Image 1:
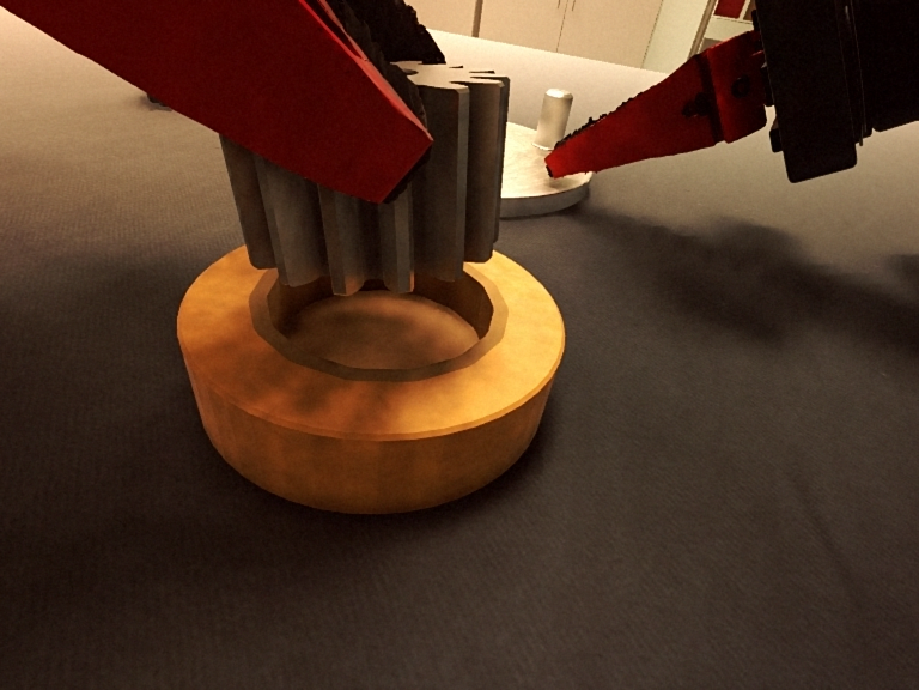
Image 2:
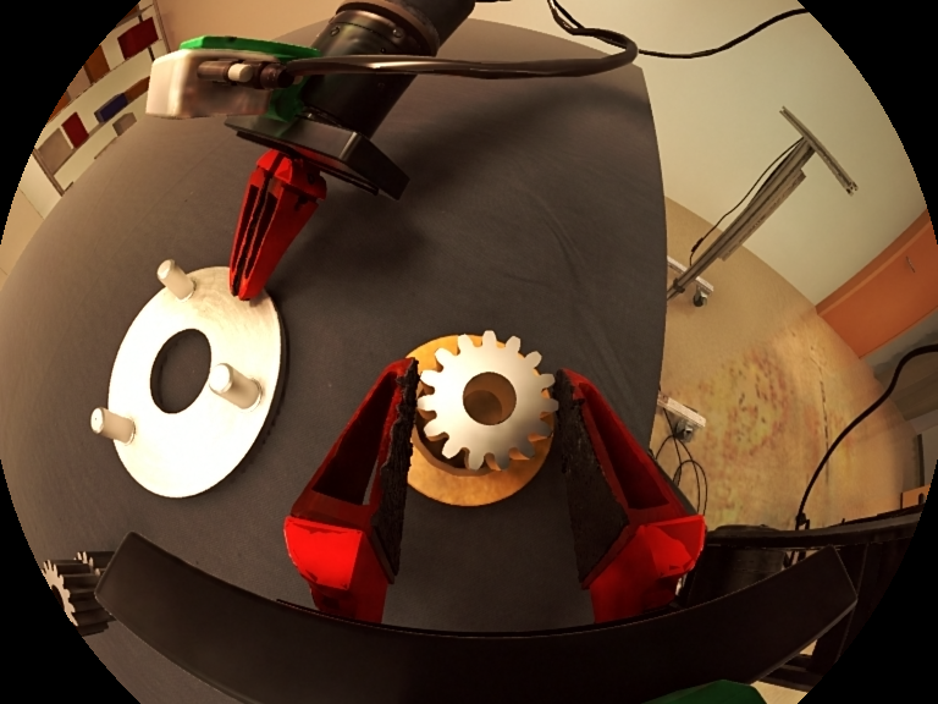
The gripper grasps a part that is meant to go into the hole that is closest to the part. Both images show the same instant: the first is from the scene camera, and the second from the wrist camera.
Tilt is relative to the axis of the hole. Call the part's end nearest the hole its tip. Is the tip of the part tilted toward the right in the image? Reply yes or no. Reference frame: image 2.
yes
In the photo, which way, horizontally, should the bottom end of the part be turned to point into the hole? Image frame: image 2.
Left
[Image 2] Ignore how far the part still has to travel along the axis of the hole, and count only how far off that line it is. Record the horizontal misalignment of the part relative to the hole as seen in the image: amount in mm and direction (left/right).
3.1 mm right
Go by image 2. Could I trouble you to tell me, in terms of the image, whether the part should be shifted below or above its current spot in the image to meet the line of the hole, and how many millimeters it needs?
Above, 1.6 mm
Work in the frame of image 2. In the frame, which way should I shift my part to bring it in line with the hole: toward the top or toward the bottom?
top
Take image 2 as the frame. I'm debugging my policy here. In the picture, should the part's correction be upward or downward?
Upward
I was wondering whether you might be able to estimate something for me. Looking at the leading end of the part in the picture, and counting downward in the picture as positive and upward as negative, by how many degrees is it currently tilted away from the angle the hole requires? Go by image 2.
-6°
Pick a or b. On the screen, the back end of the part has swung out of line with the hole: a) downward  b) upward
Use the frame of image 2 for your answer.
a
